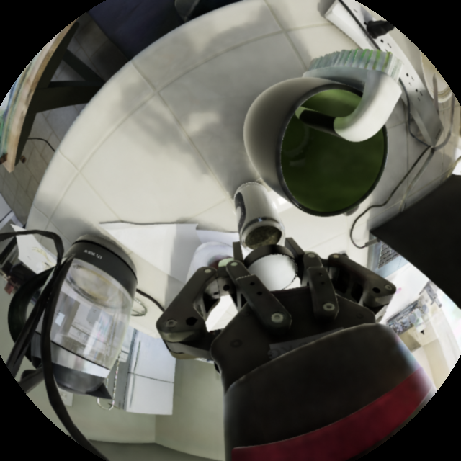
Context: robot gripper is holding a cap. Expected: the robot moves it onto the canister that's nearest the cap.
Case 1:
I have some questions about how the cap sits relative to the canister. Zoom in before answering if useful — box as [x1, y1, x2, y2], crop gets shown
[210, 190, 330, 310]
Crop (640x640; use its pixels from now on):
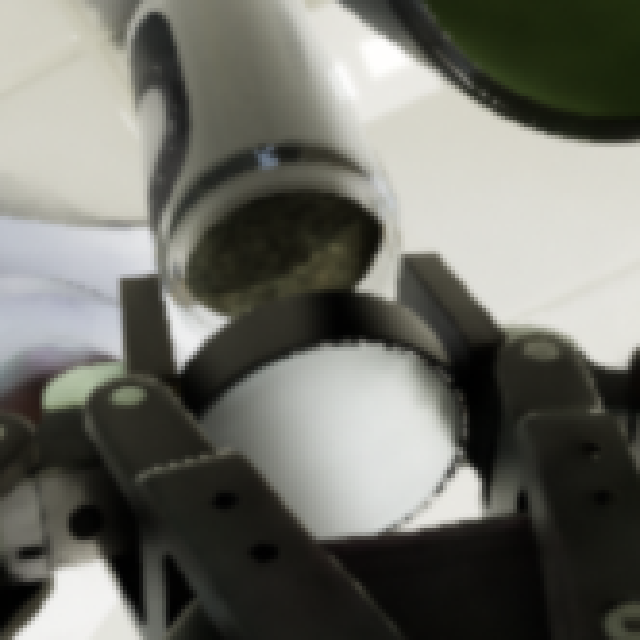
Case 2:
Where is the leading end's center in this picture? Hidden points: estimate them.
(309, 409)
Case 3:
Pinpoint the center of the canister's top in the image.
(283, 254)
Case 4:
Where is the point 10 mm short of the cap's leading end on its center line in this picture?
(323, 453)
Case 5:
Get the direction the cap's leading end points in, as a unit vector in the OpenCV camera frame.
[-0.04, -0.48, 0.87]
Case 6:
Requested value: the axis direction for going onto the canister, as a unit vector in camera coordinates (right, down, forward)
[-0.05, -0.62, 0.78]
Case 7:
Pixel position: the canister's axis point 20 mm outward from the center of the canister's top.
(306, 338)
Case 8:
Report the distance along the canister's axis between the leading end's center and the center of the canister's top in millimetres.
28.4 mm
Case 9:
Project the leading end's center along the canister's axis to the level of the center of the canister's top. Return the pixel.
(278, 285)
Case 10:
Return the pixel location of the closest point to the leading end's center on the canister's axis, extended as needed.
(317, 378)
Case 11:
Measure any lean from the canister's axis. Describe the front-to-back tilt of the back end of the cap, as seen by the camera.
Leaning toward the camera
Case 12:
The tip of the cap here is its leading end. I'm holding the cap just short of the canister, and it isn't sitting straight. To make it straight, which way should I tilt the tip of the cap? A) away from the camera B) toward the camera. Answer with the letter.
B
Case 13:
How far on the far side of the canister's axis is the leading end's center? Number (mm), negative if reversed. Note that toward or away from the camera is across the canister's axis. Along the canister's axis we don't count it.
6.8
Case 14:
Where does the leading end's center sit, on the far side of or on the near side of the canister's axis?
far side
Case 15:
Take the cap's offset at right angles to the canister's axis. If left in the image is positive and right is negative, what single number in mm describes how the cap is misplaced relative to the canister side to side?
+2.3 mm
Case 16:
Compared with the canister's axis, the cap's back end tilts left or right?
right
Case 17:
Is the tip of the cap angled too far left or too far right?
Too far left
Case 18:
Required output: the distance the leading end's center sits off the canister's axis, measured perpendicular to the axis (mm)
7.1
